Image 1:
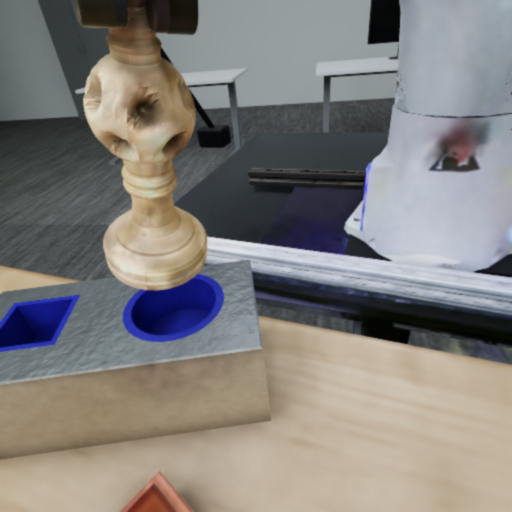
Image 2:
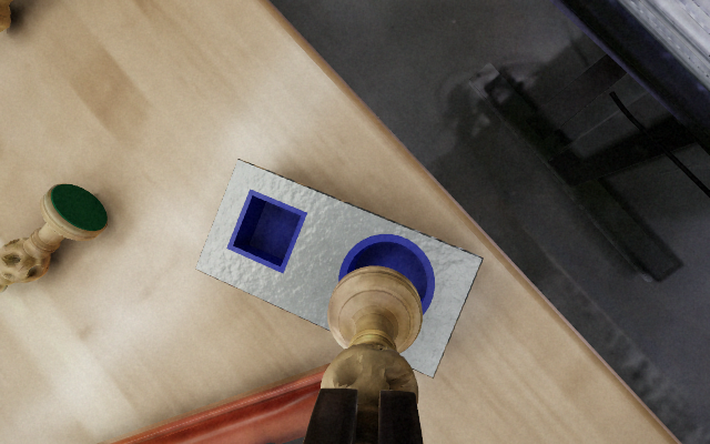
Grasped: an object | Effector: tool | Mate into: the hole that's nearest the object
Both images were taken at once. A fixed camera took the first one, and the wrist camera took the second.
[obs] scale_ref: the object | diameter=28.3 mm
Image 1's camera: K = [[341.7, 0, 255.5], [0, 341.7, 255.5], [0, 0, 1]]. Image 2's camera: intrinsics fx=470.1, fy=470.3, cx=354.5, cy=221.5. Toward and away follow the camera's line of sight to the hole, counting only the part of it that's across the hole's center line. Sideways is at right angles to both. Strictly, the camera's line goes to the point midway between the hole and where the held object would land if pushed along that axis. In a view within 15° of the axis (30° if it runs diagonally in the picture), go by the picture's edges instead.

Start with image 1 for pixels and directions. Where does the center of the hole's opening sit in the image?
(174, 303)
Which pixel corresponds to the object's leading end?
(158, 254)
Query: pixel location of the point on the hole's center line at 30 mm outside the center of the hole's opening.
(151, 228)
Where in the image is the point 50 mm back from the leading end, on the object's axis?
(140, 73)
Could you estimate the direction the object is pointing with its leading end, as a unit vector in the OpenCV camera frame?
[-0.14, 0.68, 0.72]
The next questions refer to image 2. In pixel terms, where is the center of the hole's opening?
(385, 282)
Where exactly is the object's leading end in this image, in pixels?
(375, 307)
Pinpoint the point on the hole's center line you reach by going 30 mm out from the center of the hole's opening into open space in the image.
(375, 292)
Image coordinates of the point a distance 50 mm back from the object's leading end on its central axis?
(369, 414)
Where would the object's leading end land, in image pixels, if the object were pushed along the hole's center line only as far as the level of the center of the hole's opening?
(383, 297)
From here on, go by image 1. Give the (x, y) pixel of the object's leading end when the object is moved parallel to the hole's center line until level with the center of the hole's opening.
(176, 313)
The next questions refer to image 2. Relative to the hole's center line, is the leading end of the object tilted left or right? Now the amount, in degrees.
Left, 6°
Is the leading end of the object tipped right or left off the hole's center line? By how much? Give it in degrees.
Left, 6°
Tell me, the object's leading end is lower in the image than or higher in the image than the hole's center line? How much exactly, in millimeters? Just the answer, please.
Lower, 5 mm
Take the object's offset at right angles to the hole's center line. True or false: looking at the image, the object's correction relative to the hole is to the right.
True
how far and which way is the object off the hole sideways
1 mm left
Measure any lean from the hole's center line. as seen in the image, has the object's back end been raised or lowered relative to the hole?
it's been lowered.
